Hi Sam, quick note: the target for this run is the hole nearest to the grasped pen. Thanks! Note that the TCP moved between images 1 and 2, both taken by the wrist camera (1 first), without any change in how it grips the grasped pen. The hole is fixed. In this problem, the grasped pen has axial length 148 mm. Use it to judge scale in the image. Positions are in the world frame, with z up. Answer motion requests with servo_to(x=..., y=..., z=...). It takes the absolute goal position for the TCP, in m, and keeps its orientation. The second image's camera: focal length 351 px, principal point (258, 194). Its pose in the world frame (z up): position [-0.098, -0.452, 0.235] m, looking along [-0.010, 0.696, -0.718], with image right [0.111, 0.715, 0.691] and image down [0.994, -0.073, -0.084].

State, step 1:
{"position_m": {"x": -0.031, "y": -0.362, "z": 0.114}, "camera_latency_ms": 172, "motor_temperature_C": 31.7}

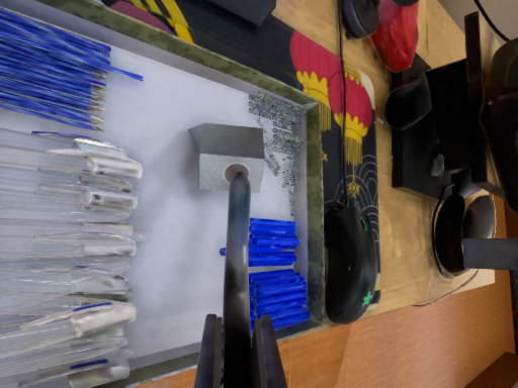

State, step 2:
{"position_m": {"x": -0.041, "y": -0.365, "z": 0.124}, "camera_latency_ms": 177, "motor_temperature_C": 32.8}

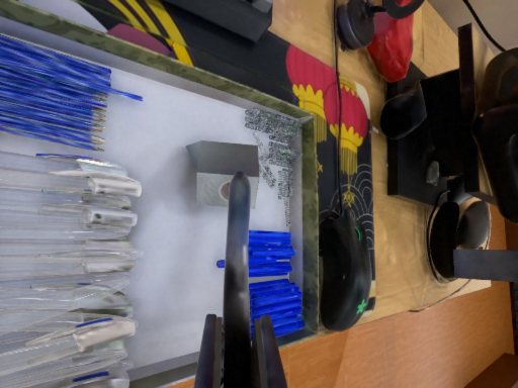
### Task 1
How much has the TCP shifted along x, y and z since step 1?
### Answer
{"x": -0.010, "y": -0.003, "z": 0.010}
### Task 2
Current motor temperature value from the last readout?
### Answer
32.8 C
